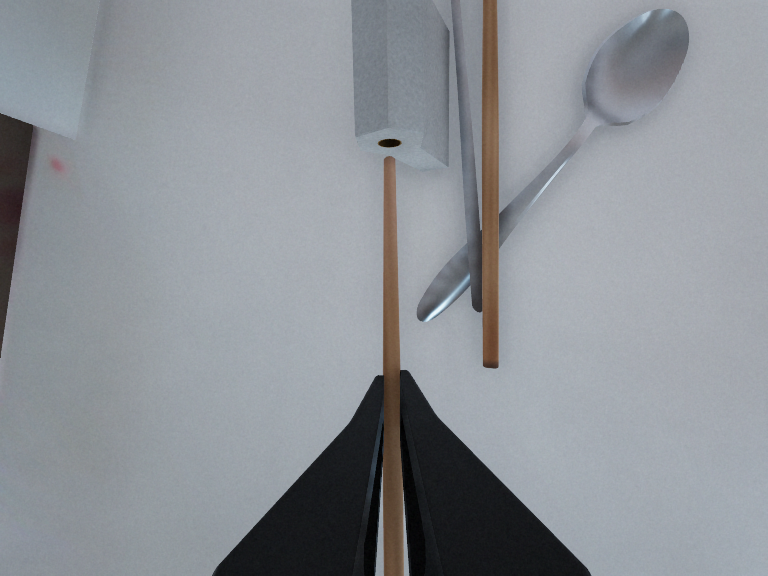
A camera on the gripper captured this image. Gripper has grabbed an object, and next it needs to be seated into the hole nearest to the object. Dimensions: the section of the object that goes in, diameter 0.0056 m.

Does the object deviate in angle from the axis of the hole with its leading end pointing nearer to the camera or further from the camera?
further

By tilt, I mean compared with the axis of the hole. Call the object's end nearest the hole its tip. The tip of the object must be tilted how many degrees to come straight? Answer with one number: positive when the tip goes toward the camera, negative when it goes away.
+7°

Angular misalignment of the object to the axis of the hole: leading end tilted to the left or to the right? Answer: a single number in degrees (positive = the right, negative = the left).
0

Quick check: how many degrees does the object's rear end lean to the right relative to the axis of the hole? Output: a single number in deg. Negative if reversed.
0
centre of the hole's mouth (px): (389, 143)
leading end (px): (389, 158)
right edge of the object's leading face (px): (395, 157)
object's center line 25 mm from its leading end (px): (390, 223)
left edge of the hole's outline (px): (378, 143)
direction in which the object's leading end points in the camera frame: [-0.01, -1.00, 0.01]
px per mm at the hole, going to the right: 2.6
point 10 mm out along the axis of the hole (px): (390, 170)
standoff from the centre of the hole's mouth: 5 mm
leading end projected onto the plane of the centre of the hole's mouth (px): (389, 143)
